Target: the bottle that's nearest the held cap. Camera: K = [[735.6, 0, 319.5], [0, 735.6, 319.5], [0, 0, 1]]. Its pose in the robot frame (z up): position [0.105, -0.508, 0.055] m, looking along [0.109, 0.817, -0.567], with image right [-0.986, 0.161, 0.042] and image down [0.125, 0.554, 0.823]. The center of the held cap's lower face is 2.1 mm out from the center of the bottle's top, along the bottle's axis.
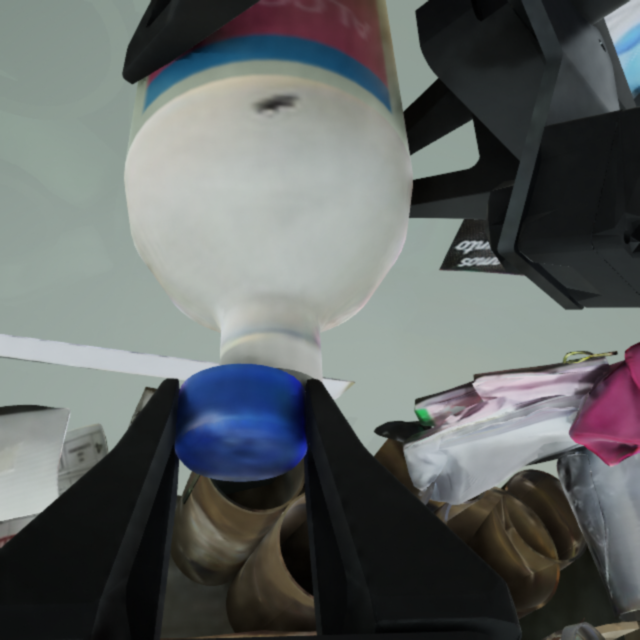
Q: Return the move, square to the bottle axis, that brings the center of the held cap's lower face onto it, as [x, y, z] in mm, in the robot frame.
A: [-5.5, 4.6, 0.0]

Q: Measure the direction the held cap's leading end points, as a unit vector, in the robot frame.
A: [0.00, 0.00, -1.00]

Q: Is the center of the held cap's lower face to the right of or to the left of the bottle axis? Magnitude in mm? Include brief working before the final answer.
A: Leading end at (242, 396), bottle at (271, 394)
Gap along the axis ≈ 2.1 mm
Pushed straight on, it lands at (242, 388)
Its miss has a component of 28.2 px left
Scale that way ≈ 4.38 px/mm
Offset = 28.2 / 4.38 = 6.4 mm
Answer: Left, 6.4 mm

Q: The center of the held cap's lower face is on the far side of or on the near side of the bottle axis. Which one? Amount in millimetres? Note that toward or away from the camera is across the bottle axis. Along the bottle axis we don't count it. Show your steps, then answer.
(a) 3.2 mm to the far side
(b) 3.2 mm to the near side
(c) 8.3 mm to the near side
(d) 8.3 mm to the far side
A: Leading end at (242, 396), bottle at (271, 394)
Gap along the axis ≈ 2.1 mm
Pushed straight on, it lands at (242, 388)
Its miss has a component of 6.8 px to the near side
Scale that way ≈ 2.13 px/mm
Offset = 6.8 / 2.13 = 3.2 mm
Answer: b

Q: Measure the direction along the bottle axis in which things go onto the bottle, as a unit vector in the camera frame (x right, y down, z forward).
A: [-0.04, -0.82, 0.57]

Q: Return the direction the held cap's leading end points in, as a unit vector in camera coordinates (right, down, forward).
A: [-0.04, -0.82, 0.57]

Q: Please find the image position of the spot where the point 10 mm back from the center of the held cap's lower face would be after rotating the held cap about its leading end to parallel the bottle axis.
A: (242, 436)
